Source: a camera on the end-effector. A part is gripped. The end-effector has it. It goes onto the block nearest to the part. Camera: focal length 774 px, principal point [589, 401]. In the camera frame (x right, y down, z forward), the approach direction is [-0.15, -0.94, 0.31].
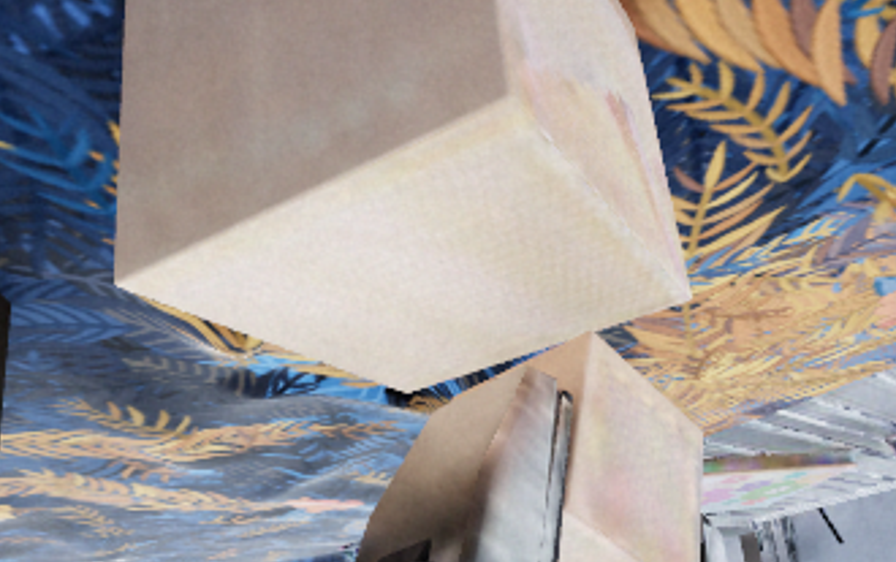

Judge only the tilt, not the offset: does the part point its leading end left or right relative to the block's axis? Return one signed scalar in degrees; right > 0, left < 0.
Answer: 15

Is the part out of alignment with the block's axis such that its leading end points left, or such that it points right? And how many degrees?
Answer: 15° right

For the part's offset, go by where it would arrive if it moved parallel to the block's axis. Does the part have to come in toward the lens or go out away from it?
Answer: in

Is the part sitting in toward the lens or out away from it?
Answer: out

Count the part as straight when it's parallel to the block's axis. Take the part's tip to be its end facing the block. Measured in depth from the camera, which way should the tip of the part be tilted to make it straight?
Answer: Toward the camera

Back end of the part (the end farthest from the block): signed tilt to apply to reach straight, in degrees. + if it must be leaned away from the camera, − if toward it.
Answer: 19°

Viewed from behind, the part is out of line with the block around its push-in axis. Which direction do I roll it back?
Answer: Clockwise

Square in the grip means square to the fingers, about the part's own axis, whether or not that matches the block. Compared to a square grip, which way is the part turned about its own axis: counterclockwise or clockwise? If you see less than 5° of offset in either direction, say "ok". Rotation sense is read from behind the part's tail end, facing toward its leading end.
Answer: ok

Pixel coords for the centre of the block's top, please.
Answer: [442, 294]

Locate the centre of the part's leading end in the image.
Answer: [578, 413]

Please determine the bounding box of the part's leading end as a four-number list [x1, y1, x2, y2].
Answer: [451, 326, 705, 479]

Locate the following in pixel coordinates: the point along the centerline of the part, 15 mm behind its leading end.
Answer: [567, 491]

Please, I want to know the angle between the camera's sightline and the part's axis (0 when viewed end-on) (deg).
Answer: 54

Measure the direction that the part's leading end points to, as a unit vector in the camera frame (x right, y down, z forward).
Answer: [0.11, -0.79, 0.61]

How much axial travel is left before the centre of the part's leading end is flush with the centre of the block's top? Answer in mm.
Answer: 15.5 mm

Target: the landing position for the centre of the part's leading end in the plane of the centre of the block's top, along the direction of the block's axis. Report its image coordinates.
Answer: [565, 327]

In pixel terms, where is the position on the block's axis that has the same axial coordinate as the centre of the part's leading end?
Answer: [452, 393]
